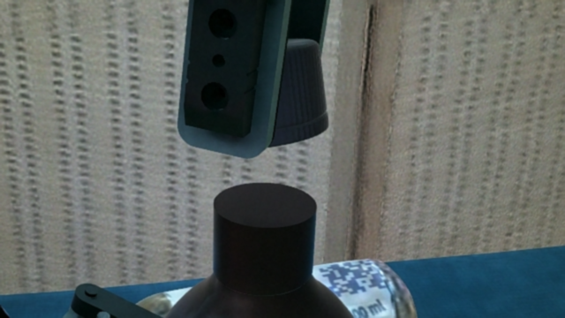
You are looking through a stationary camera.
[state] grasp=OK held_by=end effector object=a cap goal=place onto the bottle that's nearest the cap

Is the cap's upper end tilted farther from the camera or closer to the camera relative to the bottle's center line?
farther

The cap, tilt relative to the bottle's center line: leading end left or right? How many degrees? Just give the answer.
right, 9.4°

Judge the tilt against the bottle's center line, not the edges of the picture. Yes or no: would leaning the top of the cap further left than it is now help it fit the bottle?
no
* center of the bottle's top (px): (265, 203)
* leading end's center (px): (266, 134)
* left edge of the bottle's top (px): (213, 200)
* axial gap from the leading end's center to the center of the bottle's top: 19.8 mm
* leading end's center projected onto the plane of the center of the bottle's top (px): (262, 203)
